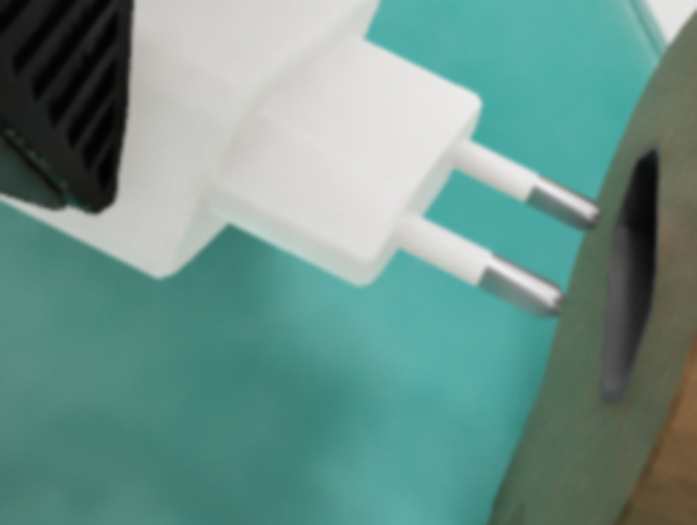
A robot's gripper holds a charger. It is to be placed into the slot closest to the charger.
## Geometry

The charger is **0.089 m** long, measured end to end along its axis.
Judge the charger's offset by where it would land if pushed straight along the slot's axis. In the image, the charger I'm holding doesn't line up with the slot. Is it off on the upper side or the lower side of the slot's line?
lower
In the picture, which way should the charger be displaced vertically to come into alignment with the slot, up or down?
Up
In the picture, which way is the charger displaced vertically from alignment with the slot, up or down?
Down
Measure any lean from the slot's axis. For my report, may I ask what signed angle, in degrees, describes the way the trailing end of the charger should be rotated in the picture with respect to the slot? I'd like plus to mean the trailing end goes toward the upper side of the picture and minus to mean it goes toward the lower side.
-8°
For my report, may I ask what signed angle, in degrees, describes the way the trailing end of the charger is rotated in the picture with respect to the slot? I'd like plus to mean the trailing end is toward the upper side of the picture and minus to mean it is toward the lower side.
+8°
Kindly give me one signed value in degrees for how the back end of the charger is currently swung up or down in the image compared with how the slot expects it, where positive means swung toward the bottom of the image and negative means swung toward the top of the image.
-8°
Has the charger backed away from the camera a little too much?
Yes
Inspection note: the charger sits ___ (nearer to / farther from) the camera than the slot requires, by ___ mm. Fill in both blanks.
Farther from, 2.5 mm
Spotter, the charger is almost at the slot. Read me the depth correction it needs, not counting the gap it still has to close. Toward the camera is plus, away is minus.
+2.5 mm
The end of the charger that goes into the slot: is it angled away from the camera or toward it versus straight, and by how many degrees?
Toward the camera, 10°
